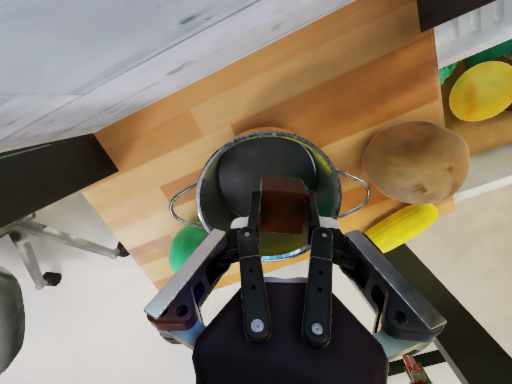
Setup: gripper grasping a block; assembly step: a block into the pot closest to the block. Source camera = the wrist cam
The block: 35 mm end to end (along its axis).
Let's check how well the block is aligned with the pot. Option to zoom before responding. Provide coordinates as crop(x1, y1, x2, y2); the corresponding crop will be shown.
crop(130, 30, 440, 340)
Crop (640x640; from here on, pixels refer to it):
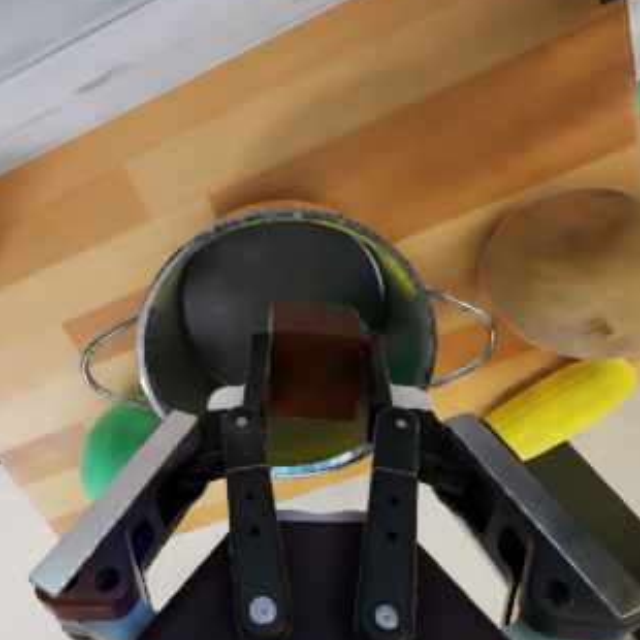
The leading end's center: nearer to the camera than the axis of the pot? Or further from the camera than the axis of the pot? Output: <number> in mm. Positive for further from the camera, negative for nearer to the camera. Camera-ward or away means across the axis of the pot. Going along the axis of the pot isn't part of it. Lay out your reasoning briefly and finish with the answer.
Leading end at [307, 340], pot at [285, 360]
Gap along the axis ≈ 0.7 mm
Pushed straight in, it lands at [307, 339]
Its miss has a component of 17.9 px nearer to the camera
Scale that way ≈ 2.1 px/mm
Offset = 17.9 / 2.1 = 8.5 mm
Final answer: -8.5
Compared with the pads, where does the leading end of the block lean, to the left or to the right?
left
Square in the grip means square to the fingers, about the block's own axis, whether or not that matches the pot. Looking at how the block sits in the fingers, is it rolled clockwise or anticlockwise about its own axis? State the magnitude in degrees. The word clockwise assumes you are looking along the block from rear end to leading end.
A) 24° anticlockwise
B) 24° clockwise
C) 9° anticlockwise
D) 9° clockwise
D
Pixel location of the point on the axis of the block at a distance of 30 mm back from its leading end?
[314, 373]
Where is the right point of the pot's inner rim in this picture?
[428, 343]
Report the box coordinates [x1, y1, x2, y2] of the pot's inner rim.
[144, 218, 428, 473]
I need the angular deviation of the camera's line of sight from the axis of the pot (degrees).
27°
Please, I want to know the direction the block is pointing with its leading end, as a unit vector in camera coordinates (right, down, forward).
[0.01, -0.40, 0.92]
